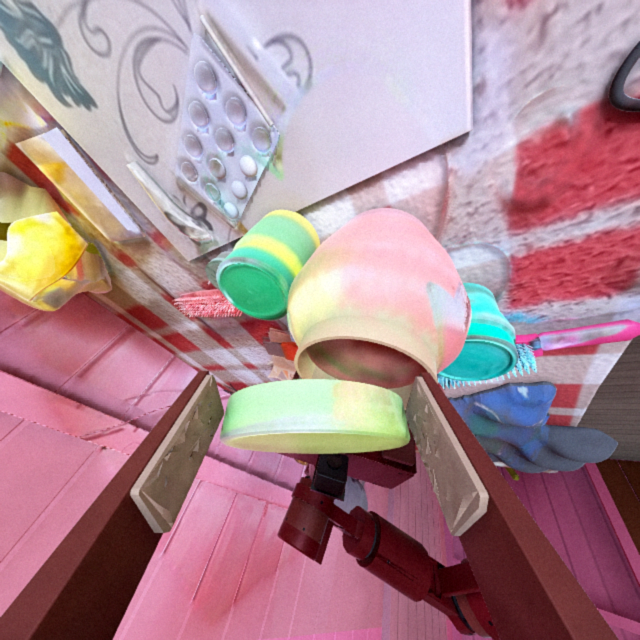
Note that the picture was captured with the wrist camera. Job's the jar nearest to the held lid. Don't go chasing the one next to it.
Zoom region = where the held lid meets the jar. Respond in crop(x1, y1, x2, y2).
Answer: crop(260, 230, 580, 550)
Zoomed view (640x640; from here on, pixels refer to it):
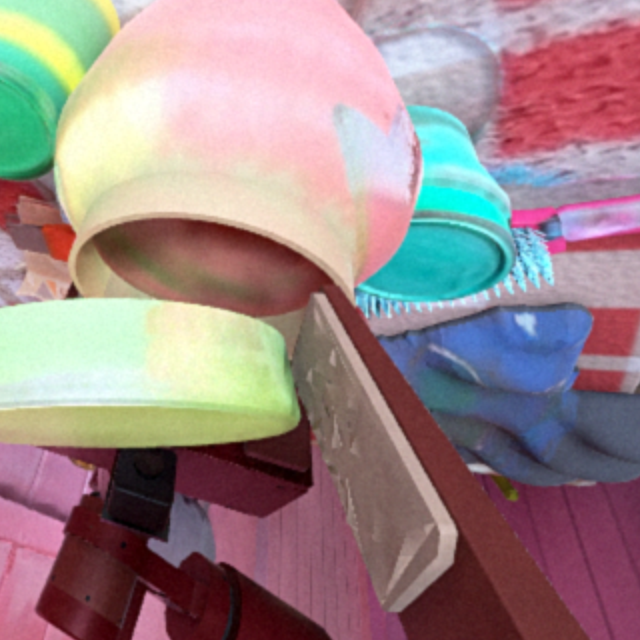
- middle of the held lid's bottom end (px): (111, 358)
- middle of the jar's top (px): (199, 301)
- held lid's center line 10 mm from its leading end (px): (111, 402)
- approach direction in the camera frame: [0.26, -0.72, 0.64]
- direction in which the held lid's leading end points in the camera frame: [0.00, -0.81, 0.58]
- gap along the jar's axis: 22.7 mm
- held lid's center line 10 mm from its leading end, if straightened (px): (100, 399)
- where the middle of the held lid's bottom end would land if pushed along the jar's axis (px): (133, 280)

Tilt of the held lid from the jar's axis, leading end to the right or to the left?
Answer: left

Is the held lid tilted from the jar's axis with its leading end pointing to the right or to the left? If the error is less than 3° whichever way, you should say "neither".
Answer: left

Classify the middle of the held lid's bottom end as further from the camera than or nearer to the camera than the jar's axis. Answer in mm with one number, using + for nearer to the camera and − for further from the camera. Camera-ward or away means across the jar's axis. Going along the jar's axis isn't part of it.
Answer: 2.2

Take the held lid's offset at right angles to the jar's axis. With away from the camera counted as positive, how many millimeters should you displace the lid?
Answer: 2.2 mm

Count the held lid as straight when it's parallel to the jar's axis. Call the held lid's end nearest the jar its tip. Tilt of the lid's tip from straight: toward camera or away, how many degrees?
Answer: Toward, 6°

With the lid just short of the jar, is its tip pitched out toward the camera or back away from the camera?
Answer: Out toward the camera
